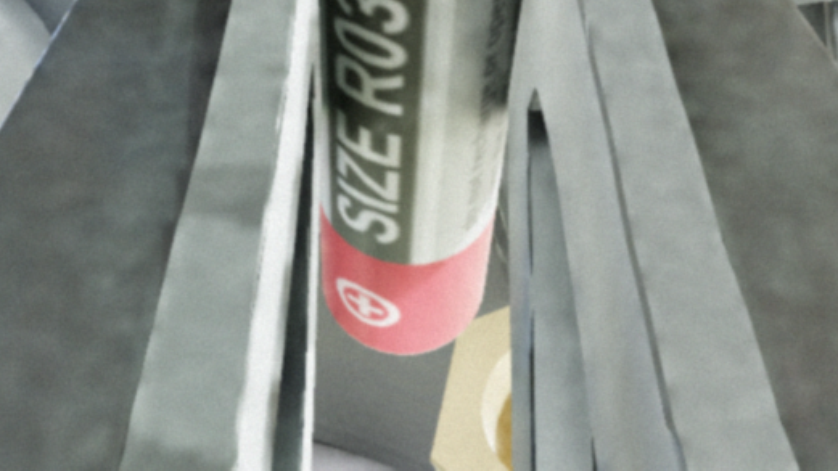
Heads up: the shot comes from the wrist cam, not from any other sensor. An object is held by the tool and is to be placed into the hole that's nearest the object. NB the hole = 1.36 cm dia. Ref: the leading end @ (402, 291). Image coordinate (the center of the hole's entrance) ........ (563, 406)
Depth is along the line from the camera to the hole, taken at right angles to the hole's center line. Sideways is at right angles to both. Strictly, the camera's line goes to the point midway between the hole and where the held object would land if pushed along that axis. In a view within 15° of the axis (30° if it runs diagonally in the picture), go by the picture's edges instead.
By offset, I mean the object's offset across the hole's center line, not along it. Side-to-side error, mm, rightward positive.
-7 mm

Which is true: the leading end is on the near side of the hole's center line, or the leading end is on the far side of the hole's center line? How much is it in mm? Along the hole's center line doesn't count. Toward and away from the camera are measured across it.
2 mm to the near side

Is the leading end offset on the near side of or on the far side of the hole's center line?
Near side

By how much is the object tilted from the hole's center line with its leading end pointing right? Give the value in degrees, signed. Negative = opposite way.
-14

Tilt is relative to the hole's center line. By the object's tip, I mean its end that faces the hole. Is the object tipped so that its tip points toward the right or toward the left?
Its tip points toward the left.
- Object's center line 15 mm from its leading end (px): (408, 173)
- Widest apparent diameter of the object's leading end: 155 px
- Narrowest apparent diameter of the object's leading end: 140 px
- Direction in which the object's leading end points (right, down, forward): [0.02, 0.59, 0.81]
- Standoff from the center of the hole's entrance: 33 mm
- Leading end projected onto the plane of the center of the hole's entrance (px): (502, 464)
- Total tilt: 15°
